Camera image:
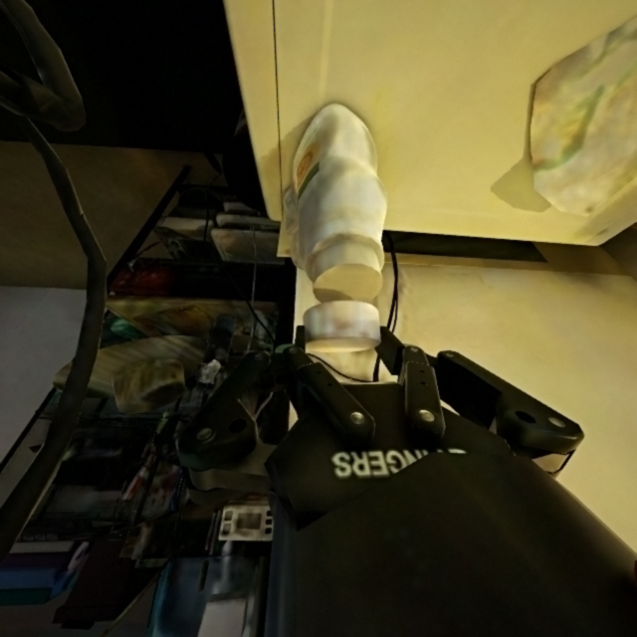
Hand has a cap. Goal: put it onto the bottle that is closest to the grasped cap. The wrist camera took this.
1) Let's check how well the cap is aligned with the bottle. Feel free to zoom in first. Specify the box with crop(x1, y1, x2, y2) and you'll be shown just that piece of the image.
crop(280, 220, 440, 380)
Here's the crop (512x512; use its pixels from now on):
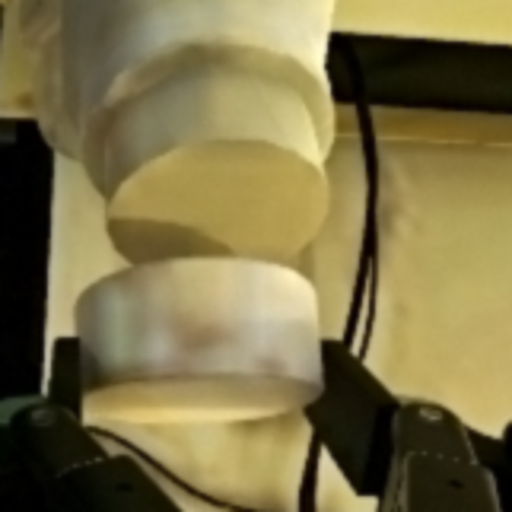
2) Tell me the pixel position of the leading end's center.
x=192, y=303
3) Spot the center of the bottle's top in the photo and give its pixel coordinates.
x=216, y=221
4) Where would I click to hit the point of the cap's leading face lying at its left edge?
x=77, y=311
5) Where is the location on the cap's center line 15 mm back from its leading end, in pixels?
x=195, y=358
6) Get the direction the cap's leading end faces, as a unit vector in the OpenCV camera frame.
[-0.02, -0.94, 0.33]
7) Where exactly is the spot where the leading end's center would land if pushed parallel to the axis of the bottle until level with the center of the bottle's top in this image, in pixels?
x=188, y=260
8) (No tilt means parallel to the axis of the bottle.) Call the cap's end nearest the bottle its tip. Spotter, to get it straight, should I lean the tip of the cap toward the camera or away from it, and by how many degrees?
Away from the camera, 12°
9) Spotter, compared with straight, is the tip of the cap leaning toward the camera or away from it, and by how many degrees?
Toward the camera, 12°
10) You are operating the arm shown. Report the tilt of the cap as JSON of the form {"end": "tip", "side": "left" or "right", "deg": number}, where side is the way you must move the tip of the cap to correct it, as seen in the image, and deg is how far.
{"end": "tip", "side": "left", "deg": 3}
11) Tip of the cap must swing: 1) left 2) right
1
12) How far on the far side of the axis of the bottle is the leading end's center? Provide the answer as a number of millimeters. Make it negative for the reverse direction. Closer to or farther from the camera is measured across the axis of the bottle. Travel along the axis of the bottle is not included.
15.3
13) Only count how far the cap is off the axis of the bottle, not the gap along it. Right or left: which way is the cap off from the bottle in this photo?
It's off to the left.
